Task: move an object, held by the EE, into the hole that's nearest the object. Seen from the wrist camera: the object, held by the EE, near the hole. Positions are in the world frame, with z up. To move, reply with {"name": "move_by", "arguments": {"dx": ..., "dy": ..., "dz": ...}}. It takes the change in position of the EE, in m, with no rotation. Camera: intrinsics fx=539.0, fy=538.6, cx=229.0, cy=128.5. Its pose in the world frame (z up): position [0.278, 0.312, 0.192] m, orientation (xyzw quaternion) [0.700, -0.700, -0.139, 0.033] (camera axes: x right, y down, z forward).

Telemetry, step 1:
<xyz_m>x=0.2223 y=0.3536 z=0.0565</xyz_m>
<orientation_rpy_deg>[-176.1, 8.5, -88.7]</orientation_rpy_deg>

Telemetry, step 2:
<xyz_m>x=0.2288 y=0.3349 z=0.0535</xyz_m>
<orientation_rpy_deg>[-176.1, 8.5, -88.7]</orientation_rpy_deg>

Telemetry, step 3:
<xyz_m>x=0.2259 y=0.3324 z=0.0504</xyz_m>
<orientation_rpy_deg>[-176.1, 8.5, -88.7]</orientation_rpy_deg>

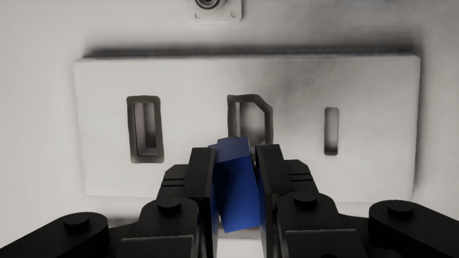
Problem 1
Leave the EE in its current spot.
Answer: {"name": "move_by", "arguments": {"dx": 0.0000, "dy": 0.0000, "dz": 0.0000}}

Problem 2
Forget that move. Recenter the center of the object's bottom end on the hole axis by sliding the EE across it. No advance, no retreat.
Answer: {"name": "move_by", "arguments": {"dx": 0.0063, "dy": -0.0028, "dz": 0.0000}}
